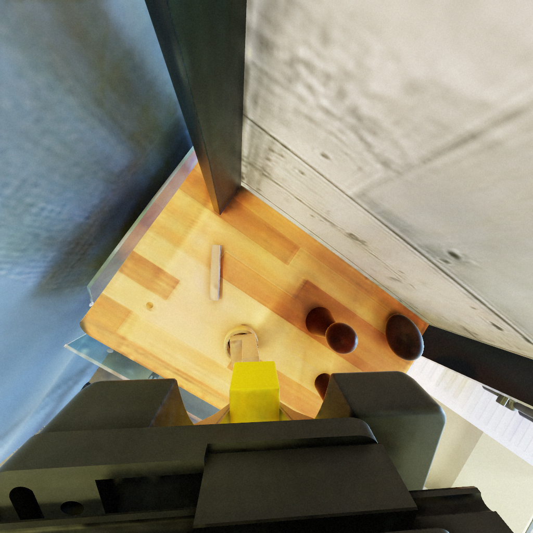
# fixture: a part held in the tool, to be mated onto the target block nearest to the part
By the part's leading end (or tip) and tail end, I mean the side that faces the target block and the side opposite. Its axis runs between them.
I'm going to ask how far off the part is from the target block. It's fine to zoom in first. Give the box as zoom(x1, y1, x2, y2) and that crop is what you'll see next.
zoom(180, 330, 350, 500)
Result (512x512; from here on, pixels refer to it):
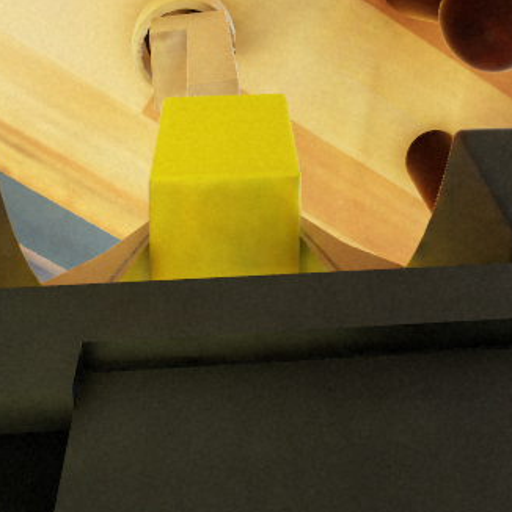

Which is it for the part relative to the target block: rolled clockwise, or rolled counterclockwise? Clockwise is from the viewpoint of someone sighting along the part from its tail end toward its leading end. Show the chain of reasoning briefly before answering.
Across its leading end, its midline runs from [163, 215] to [285, 209]
Matched to the target block, that would run from [163, 219] to [285, 205]
So it's rolled about 4° clockwise
So: Clockwise

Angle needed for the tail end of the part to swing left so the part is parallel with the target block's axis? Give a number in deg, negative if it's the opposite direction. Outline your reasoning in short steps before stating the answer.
Leading end at [224, 212]
10 mm back along its center line: [225, 246]
If it were straight, that would be at [228, 243]
The difference has a component of 3.3 px left
At about 4.56 px/mm, that's 3.3 / 4.56 = 0.7 mm
Its tail end leans asin(0.7 / 10) = 4° that way, so its leading end points right
So: -4

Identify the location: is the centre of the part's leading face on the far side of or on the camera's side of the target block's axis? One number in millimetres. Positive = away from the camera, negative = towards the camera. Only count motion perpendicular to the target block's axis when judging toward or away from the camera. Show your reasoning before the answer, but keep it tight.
Leading end at [224, 212], target block at [215, 129]
Gap along the axis ≈ 35.6 mm
Pushed straight on, it lands at [216, 128]
Its miss has a component of 0.7 px towards the camera
Scale that way ≈ 3.27 px/mm
Offset = 0.7 / 3.27 = 0.2 mm
So: -0.2

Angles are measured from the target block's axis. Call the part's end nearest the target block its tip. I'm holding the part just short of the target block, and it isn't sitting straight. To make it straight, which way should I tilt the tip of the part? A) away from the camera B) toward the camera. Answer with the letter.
A

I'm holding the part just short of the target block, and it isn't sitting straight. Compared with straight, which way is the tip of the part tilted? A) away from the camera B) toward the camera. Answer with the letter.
B

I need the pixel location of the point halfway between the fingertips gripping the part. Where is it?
[219, 233]

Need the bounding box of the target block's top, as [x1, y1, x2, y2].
[185, 77, 245, 181]

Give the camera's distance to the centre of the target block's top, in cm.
20.1 cm

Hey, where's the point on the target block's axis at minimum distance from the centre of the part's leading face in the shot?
[224, 213]
